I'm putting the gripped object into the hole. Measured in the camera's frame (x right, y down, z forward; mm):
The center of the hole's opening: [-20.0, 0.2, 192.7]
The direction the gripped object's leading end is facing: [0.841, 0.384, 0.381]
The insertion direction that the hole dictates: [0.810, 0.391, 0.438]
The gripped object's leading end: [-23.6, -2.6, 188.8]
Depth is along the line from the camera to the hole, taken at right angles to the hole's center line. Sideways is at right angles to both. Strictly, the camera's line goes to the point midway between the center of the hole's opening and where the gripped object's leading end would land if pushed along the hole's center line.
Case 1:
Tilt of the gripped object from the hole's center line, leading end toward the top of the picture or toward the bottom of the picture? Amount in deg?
1° up
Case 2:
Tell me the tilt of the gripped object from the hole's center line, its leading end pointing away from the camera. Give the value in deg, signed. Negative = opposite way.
-4
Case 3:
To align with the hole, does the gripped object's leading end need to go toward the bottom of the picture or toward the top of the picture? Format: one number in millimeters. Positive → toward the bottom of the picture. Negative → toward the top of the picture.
0.9
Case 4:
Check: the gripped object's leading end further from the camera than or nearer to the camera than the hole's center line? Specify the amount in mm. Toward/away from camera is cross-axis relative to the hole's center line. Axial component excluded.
1.5 mm nearer
